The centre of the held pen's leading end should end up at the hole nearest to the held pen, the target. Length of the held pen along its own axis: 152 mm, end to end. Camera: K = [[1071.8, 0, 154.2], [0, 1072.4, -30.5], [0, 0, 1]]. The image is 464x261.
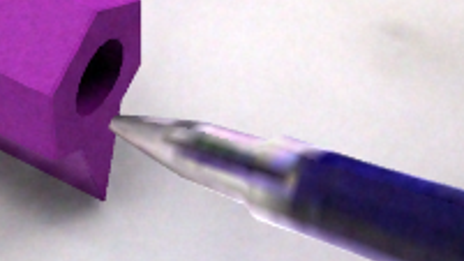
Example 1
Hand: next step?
Tilt the held pen's rear end 5.4 degrees toward the bottom of the picture and 8.1 degrees further from the camera, pivoting on its leading end. Move the held pen 5.1 mm toward the top of the picture and 1.6 mm further from the camera. Then slide it straight in.
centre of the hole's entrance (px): x=100, y=78
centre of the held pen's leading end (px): x=114, y=122
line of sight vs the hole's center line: 66.7 degrees
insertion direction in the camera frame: [-0.86, -0.34, 0.39]
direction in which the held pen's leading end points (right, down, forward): [-0.84, -0.21, 0.50]
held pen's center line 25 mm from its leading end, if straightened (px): x=265, y=193
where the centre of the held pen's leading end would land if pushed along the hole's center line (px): x=82, y=107
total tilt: 9.7 degrees
